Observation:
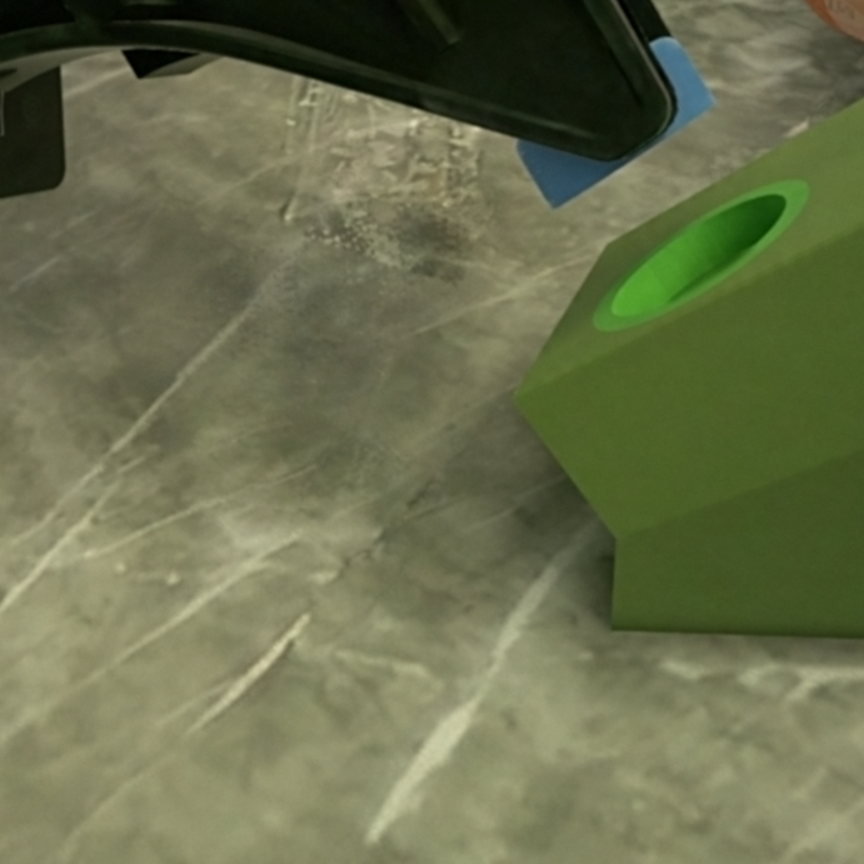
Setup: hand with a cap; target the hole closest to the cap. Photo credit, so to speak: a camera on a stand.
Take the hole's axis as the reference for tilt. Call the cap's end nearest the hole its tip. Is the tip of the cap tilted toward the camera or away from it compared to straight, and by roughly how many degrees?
Toward the camera, 7°

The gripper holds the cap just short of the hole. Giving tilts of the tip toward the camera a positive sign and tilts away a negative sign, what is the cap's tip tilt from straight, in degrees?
+7°

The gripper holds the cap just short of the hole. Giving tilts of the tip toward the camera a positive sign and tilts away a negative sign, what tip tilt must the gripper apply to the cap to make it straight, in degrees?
-7°

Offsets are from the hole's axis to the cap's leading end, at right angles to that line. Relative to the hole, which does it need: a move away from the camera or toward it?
toward

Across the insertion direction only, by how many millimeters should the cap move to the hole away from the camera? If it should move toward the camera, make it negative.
-8 mm

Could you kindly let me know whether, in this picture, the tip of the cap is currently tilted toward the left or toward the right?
The tip is tilted toward the left.

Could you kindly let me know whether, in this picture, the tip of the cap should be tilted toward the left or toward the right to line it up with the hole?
The tip should be tilted toward the right.

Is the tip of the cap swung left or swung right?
It's swung left.
